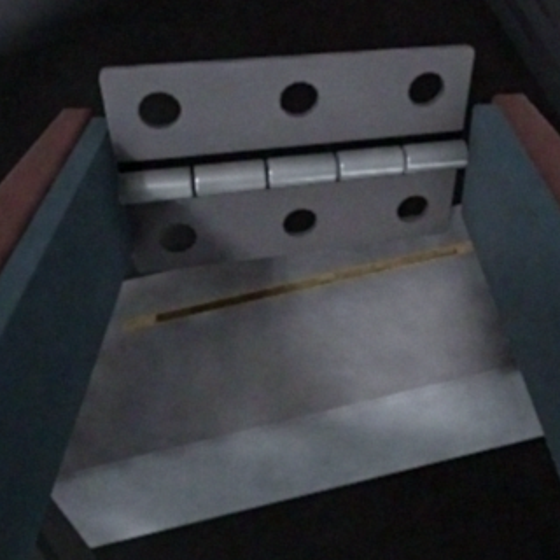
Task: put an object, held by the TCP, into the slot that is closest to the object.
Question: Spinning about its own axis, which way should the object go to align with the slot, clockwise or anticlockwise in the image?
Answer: It should go clockwise.
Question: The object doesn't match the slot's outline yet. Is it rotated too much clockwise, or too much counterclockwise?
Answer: It's rotated too much counterclockwise.
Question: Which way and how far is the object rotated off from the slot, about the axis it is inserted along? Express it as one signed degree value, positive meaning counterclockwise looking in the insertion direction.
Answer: +4°
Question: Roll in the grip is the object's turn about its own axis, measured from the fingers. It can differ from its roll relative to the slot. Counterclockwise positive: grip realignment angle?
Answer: -9°
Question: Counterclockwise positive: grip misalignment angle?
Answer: +9°
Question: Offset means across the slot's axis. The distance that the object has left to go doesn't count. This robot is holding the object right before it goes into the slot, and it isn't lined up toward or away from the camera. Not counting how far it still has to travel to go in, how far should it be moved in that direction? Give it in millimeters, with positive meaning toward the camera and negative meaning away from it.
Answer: +0.7 mm
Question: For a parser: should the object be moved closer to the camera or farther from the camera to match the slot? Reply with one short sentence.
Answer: It should be moved closer to the camera.
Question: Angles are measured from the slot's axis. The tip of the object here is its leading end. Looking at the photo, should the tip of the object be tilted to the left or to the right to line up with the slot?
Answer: To the right.
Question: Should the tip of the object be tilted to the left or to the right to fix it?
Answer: The tip should be tilted to the right.
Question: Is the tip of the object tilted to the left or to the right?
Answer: The tip is tilted to the left.
